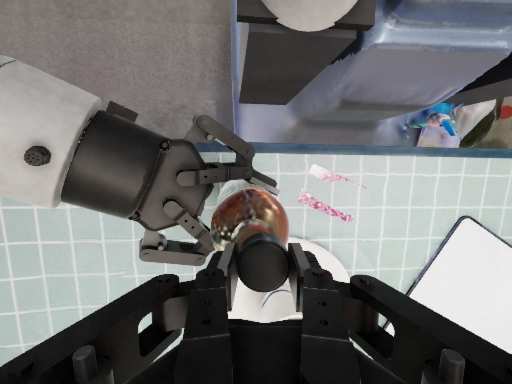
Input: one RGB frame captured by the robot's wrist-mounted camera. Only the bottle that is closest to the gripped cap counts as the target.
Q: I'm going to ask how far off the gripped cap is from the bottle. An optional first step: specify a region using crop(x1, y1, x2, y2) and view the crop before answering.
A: crop(200, 200, 300, 300)
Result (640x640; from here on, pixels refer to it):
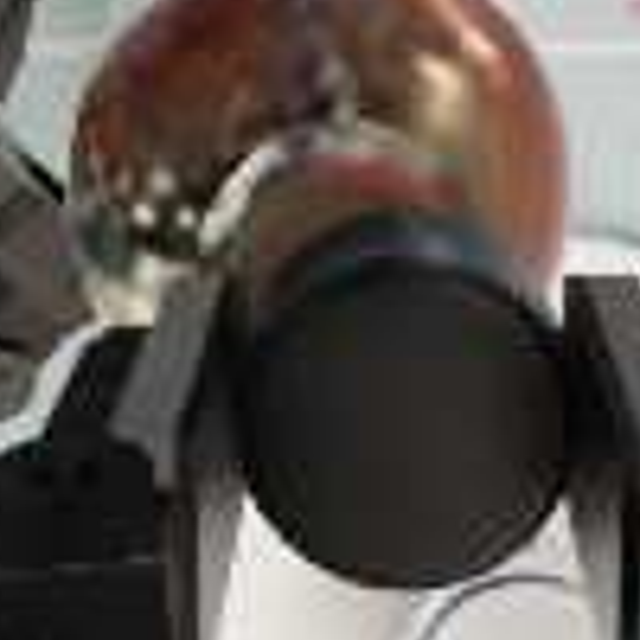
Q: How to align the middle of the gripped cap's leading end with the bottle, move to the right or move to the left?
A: left
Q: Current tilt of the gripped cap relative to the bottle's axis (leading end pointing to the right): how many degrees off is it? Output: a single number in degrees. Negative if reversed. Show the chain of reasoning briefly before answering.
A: Leading end at x=403, y=365
10 mm back along its center line: x=405, y=404
If it were straight, that would be at x=416, y=408
The difference has a component of 10.1 px to the left
At about 11.17 px/mm, that's 10.1 / 11.17 = 0.9 mm
Its tail end leans asin(0.9 / 10) = 5° that way, so its leading end points to the right
Answer: 5
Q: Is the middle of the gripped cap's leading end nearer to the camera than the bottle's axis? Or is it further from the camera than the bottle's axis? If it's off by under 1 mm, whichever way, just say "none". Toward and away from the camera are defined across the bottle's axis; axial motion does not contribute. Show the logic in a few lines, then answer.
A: Leading end at x=403, y=365, bottle at x=354, y=315
Gap along the axis ≈ 4.4 mm
Pushed straight on, it lands at x=397, y=348
Its miss has a component of 43.5 px further from the camera
Scale that way ≈ 9.7 px/mm
Offset = 43.5 / 9.7 = 4.5 mm
Answer: further
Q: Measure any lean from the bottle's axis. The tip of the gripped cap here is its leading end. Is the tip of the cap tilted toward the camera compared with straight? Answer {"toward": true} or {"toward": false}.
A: {"toward": false}
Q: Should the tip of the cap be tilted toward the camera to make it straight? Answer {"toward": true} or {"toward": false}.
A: {"toward": true}
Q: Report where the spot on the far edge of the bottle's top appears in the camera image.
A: x=388, y=432
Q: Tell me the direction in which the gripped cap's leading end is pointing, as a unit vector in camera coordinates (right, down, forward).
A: [0.01, -0.10, 1.00]
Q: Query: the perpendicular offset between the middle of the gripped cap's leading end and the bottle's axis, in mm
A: 5.5 mm
